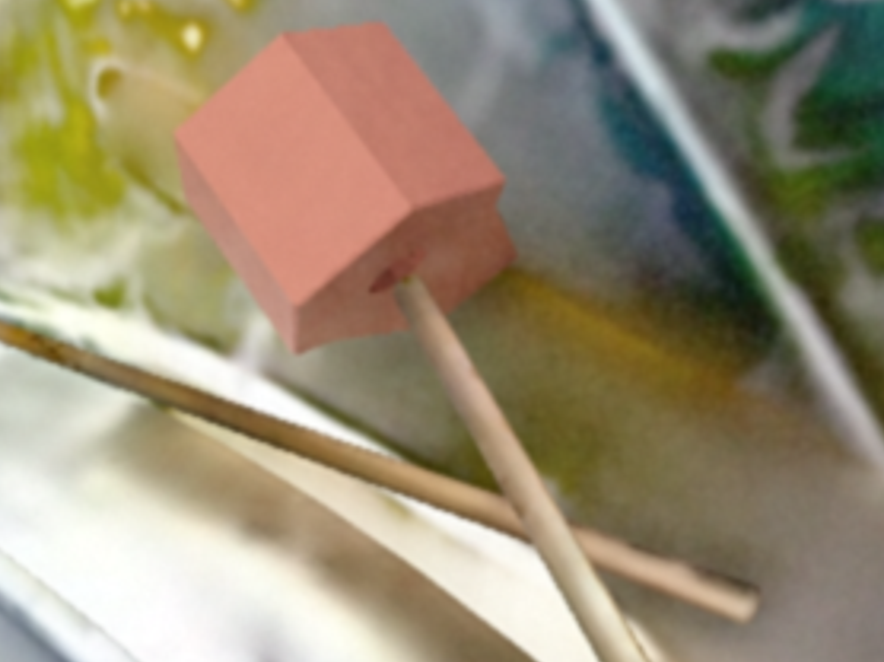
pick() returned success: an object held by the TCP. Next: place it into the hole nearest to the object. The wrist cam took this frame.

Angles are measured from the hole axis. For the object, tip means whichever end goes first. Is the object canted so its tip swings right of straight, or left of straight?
Right

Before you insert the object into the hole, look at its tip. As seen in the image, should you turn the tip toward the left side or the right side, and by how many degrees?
The left side, 6 degrees

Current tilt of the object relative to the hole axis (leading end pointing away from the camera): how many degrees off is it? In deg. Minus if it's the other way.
11

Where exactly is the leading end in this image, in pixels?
[404, 282]

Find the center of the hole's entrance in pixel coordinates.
[398, 271]

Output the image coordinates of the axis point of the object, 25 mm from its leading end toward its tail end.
[491, 431]

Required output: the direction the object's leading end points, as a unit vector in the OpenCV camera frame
[-0.45, -0.79, 0.41]

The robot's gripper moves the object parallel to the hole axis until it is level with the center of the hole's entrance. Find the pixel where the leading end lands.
[397, 272]
